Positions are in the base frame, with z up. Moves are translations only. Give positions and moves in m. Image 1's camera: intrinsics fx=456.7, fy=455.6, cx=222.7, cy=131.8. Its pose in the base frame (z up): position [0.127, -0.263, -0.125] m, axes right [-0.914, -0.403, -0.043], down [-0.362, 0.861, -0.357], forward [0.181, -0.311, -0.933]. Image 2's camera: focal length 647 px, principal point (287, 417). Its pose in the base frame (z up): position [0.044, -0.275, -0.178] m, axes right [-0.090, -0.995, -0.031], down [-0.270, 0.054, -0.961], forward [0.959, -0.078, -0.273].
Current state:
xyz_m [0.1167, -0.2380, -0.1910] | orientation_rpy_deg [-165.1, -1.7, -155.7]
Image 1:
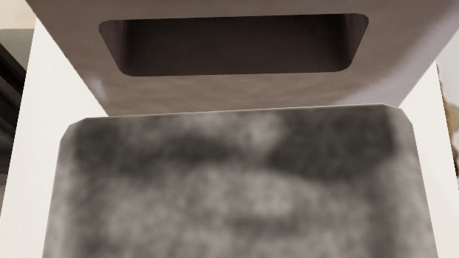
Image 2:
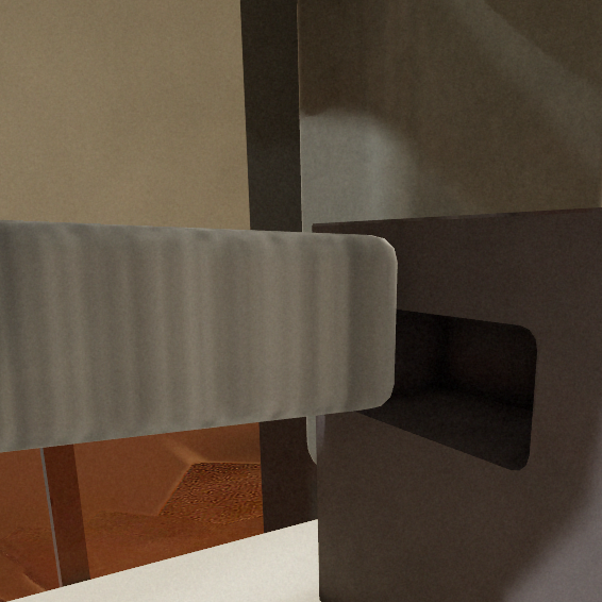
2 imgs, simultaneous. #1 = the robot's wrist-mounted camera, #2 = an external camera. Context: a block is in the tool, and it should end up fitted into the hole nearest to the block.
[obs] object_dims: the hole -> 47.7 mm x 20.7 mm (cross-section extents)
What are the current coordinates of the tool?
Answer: [0.1167, -0.2380, -0.1910]

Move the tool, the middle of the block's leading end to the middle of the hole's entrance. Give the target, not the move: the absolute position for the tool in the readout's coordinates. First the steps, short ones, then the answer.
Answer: Now at [0.1167, -0.2380, -0.1910]
Move by [0.0091, -0.0198, -0.0115]
x: 0.1167 + 0.0091 = 0.1258
y: -0.2380 - 0.0198 = -0.2578
z: -0.1910 - 0.0115 = -0.2025
Answer: [0.1258, -0.2578, -0.2025]

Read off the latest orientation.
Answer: [-165.1, -1.7, -155.7]

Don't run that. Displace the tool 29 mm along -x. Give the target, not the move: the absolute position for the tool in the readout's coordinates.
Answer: [0.0877, -0.2380, -0.1910]
